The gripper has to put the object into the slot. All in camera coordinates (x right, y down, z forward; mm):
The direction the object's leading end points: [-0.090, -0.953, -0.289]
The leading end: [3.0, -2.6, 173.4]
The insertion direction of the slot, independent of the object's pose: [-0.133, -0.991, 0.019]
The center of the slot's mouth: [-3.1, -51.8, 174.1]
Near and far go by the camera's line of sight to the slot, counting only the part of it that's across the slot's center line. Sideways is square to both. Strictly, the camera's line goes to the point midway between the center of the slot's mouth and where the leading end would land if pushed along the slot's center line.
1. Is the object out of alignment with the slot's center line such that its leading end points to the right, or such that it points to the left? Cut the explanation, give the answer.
Right

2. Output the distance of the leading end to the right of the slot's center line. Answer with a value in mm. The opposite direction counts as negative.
-1

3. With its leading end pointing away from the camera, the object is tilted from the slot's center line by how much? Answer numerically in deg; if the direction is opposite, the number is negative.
-18
